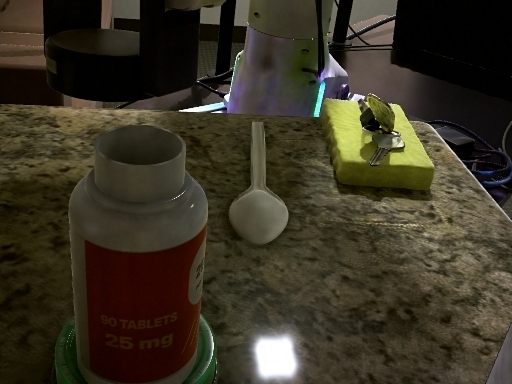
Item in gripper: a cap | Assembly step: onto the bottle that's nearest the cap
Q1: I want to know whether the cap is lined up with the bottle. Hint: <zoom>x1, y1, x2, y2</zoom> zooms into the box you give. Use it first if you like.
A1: <zoom>0, 0, 240, 240</zoom>
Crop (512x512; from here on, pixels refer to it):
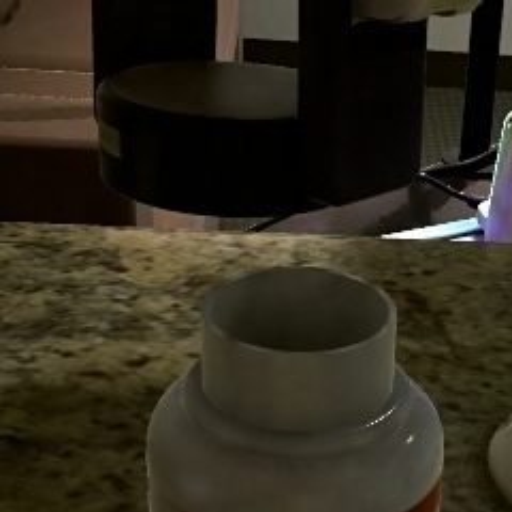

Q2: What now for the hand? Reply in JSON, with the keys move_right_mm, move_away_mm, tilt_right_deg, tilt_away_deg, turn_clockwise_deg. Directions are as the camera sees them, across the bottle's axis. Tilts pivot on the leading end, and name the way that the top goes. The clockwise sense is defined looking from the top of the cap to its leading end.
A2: {"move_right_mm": 10.5, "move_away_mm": -7.1, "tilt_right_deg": -1, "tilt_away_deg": -5, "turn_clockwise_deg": 0}

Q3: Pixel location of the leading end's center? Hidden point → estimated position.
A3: (232, 178)

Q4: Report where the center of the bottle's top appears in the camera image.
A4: (299, 308)

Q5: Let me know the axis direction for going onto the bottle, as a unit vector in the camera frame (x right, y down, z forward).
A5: [-0.11, 0.85, 0.52]

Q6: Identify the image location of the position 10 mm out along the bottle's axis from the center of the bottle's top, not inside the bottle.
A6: (300, 252)

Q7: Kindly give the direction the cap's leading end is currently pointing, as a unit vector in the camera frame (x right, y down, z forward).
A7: [-0.10, 0.89, 0.44]

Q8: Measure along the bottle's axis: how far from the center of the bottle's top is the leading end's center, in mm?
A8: 19.3 mm

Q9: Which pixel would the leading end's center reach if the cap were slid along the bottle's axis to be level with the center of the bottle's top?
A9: (234, 287)
